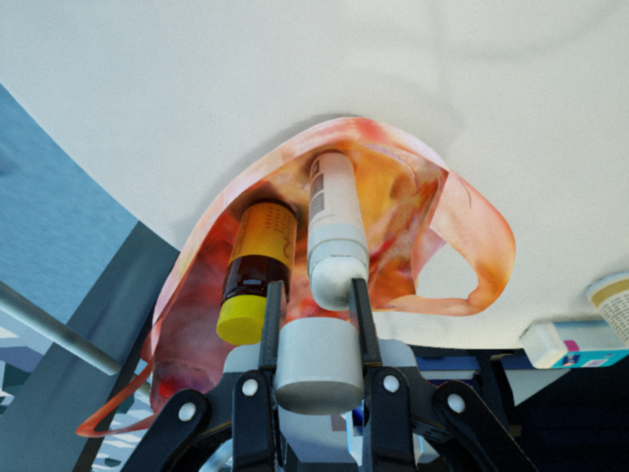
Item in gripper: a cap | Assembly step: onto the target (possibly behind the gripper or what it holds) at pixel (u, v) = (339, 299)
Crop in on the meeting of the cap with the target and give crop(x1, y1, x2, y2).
crop(240, 280, 410, 450)
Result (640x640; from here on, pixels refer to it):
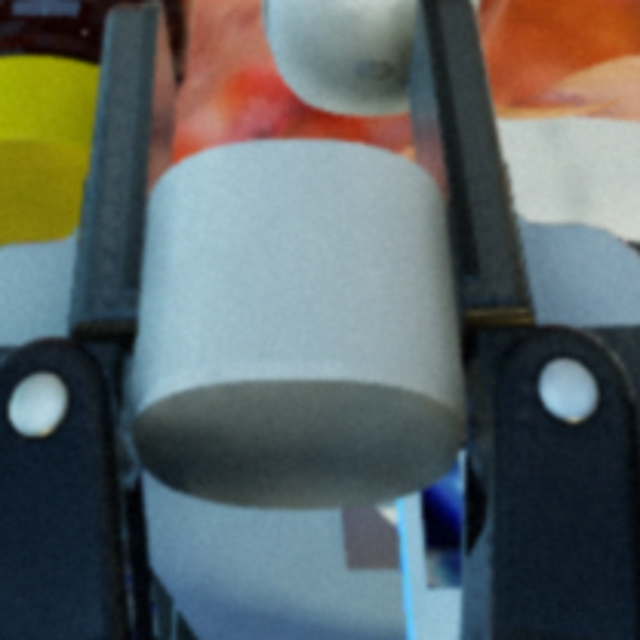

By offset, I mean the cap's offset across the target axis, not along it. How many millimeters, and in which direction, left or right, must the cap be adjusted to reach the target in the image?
10 mm, right

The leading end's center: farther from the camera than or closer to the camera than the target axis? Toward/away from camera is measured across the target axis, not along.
Closer

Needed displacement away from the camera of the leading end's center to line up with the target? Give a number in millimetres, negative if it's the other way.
3

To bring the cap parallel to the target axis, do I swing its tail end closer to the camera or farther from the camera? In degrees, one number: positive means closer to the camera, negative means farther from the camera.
1

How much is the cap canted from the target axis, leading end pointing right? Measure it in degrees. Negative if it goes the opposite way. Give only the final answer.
0

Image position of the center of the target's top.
(374, 74)

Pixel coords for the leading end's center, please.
(296, 238)

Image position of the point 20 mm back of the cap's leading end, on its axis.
(297, 447)

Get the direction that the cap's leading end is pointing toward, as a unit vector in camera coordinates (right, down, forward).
[0.00, -0.71, 0.70]

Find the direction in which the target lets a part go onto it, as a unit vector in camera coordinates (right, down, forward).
[0.01, -0.70, 0.72]

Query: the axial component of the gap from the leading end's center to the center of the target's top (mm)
22 mm

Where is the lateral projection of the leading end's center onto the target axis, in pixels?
(385, 248)
